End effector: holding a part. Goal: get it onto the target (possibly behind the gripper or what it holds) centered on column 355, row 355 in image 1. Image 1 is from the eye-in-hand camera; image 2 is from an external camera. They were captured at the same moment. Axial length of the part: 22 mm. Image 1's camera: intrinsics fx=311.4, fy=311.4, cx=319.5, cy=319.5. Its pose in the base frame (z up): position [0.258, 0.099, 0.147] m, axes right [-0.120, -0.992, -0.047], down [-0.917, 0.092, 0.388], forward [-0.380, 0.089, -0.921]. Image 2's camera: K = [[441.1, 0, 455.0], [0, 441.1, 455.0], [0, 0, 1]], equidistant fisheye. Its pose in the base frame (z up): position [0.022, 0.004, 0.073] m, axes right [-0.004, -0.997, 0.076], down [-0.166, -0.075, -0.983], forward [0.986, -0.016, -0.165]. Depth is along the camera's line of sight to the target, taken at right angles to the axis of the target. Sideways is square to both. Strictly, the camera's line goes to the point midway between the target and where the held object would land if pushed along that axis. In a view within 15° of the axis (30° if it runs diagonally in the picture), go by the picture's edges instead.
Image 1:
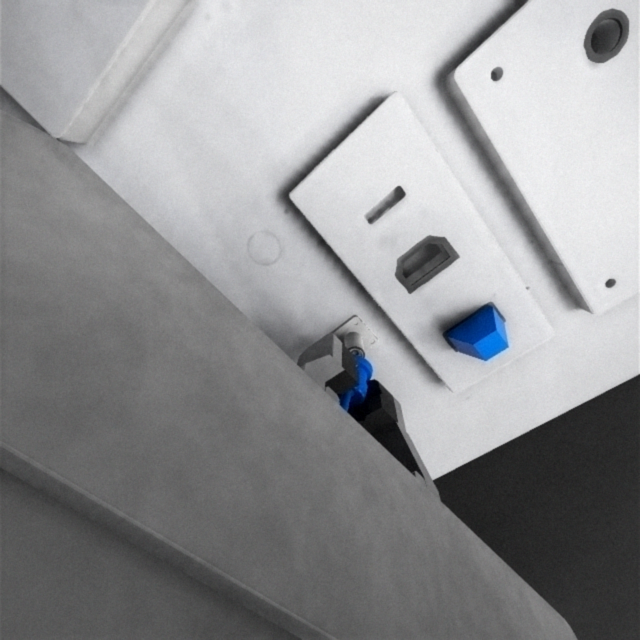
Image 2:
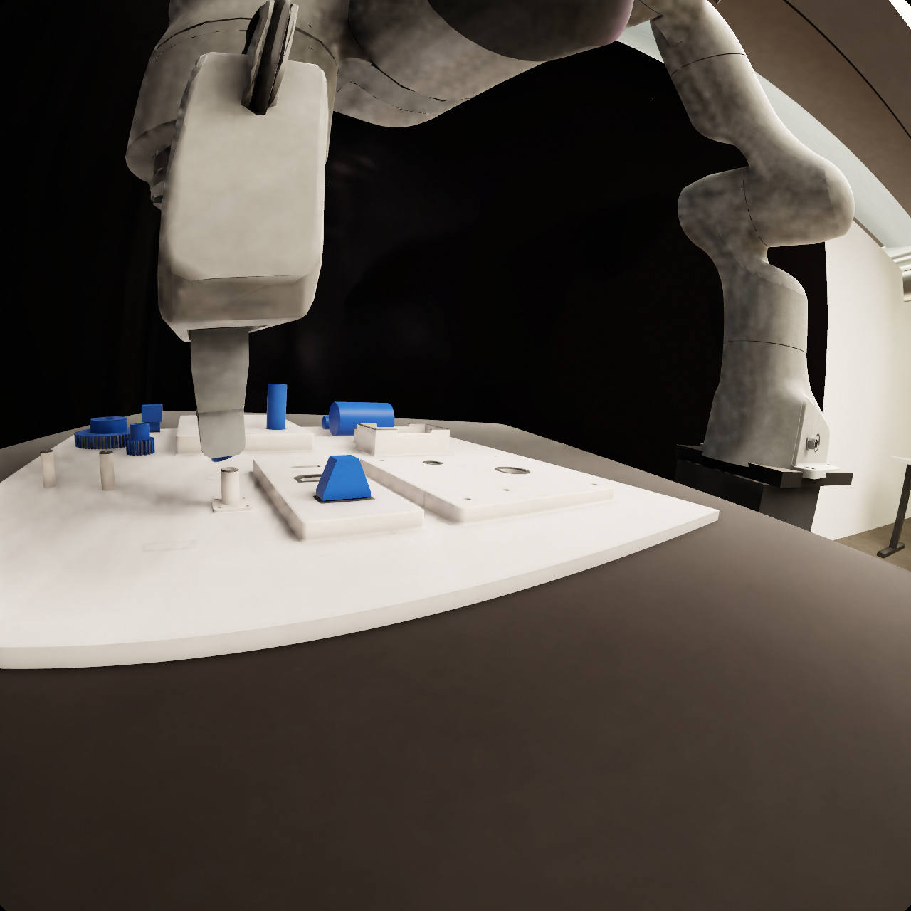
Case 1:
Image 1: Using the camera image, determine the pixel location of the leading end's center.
(355,366)
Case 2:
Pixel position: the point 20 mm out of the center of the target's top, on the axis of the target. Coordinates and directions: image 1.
(358,382)
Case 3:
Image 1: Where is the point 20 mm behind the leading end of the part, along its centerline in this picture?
(343,406)
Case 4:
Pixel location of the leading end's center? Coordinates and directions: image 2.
(226,454)
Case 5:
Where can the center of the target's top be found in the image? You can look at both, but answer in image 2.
(229,468)
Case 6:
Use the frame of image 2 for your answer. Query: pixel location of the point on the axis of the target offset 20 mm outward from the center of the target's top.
(229,422)
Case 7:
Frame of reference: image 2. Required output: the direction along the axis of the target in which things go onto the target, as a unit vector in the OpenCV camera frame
[-0.08, 0.98, 0.16]
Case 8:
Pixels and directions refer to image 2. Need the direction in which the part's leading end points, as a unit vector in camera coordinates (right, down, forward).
[0.21, 0.89, 0.40]
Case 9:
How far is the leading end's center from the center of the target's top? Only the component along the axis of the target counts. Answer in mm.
6 mm
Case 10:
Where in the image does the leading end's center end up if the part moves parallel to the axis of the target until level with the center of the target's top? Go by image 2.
(227,469)
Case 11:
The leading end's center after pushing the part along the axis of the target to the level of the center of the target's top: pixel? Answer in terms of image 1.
(354,358)
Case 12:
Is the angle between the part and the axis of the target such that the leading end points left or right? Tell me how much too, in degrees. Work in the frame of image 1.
Right, 16.7°
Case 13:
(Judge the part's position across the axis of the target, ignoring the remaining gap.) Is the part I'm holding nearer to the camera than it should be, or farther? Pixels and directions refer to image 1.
It's farther than it should be.
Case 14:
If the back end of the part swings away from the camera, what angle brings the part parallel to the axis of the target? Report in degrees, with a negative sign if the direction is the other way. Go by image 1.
-14.3
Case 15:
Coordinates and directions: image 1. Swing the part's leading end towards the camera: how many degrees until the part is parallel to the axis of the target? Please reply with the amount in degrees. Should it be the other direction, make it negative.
-14.3
